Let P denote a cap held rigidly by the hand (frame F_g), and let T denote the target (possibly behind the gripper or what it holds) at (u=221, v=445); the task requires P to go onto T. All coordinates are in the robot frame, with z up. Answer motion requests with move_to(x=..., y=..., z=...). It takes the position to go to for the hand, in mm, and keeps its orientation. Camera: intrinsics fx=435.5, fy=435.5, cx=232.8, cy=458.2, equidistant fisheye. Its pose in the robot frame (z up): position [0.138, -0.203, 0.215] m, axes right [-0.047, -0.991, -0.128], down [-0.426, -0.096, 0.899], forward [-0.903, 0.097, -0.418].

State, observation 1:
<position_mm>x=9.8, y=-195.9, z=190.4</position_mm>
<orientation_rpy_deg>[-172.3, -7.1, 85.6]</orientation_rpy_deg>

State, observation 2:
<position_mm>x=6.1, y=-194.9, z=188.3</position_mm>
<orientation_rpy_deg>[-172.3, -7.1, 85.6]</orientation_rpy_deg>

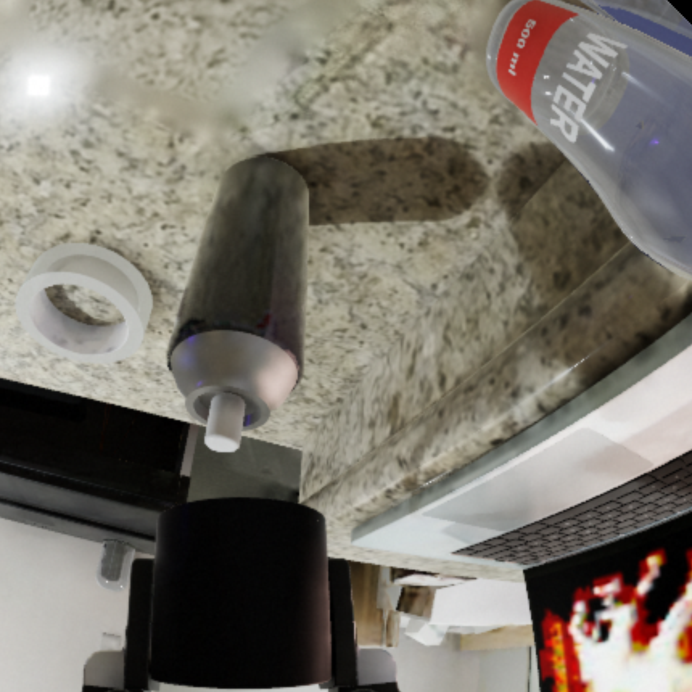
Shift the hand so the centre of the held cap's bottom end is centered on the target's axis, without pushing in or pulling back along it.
move_to(x=4.7, y=-184.9, z=188.3)
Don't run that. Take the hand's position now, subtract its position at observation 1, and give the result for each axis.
x=-3.7, y=1.0, z=-2.1
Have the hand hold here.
move_to(x=6.1, y=-194.9, z=188.3)
